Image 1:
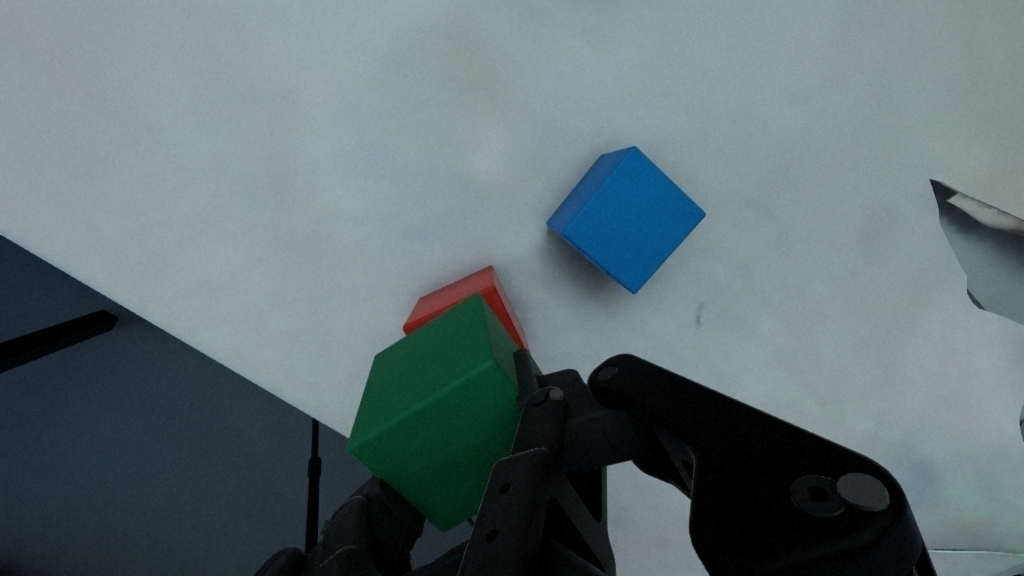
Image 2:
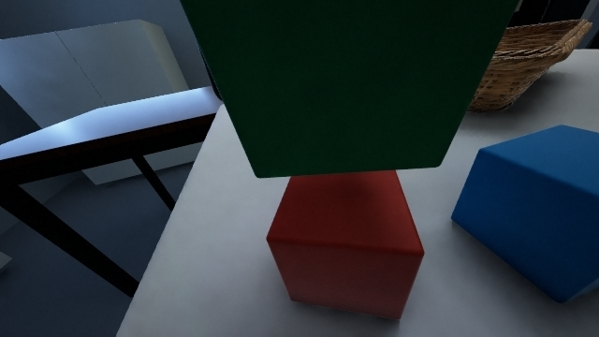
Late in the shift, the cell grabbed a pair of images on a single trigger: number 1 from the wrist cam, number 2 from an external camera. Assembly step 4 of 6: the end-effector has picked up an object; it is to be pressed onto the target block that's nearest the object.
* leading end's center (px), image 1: (459, 364)
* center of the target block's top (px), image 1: (470, 349)
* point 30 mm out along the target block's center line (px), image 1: (467, 380)
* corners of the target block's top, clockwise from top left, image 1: (400, 328), (494, 284), (535, 370), (447, 409)
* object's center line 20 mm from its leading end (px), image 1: (461, 394)
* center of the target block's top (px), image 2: (339, 192)
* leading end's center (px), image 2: (335, 128)
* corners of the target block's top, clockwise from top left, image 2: (295, 161), (393, 159), (427, 254), (263, 238)
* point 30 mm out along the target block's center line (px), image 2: (336, 123)
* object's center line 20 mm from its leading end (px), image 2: (333, 70)
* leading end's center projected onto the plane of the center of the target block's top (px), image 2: (337, 183)
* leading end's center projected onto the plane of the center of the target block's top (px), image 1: (462, 340)
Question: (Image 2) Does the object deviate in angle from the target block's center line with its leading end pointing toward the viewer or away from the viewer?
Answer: away
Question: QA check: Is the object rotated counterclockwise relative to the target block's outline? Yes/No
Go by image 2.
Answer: Yes
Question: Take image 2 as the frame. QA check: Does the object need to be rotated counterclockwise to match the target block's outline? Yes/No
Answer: No
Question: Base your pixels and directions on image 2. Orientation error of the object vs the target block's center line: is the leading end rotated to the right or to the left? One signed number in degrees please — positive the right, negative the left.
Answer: -1
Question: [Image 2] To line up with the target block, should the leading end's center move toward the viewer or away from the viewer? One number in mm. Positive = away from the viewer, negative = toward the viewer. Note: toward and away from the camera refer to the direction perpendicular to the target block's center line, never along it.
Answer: -6
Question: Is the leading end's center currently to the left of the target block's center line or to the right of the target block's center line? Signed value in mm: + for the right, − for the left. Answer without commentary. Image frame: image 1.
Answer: -4
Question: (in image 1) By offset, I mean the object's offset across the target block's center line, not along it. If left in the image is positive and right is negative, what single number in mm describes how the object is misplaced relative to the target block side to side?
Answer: +4 mm
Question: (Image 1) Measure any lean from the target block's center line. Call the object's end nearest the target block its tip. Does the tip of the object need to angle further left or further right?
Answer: Further right
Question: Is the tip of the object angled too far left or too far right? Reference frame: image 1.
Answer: Too far left
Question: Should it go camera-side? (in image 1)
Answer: No.
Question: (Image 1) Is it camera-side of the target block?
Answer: Yes.
